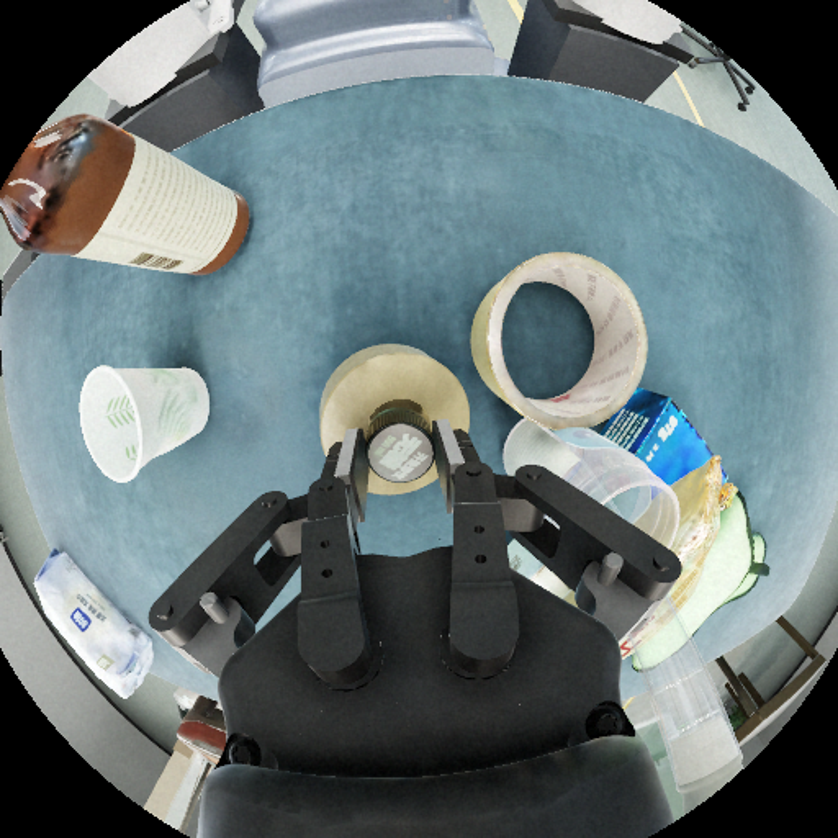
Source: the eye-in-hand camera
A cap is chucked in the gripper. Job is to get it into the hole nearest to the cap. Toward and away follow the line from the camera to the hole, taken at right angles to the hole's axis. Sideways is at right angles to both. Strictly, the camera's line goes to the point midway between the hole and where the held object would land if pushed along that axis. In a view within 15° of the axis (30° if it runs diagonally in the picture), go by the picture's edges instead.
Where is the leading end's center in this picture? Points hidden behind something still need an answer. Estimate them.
(399, 437)
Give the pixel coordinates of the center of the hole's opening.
(398, 430)
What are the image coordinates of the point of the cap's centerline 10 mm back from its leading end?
(399, 448)
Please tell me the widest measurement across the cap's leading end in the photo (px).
66
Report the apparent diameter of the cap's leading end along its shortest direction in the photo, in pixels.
58
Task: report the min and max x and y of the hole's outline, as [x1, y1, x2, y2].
[366, 398, 430, 459]
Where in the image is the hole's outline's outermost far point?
(413, 454)
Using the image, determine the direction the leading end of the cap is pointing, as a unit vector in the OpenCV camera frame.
[-0.08, -0.41, 0.91]
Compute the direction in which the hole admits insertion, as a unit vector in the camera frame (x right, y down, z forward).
[-0.28, -0.36, 0.89]
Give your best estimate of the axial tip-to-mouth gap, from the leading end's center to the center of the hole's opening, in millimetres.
8.8
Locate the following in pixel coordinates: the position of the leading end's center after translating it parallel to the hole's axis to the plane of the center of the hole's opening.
(394, 430)
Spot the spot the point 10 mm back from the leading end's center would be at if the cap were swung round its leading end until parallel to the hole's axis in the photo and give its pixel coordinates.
(404, 446)
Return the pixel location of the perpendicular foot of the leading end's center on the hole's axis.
(403, 437)
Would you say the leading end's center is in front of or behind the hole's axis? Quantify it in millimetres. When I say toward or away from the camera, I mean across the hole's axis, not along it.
1.1 mm in front
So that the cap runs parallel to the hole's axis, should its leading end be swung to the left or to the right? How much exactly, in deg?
12 degrees left
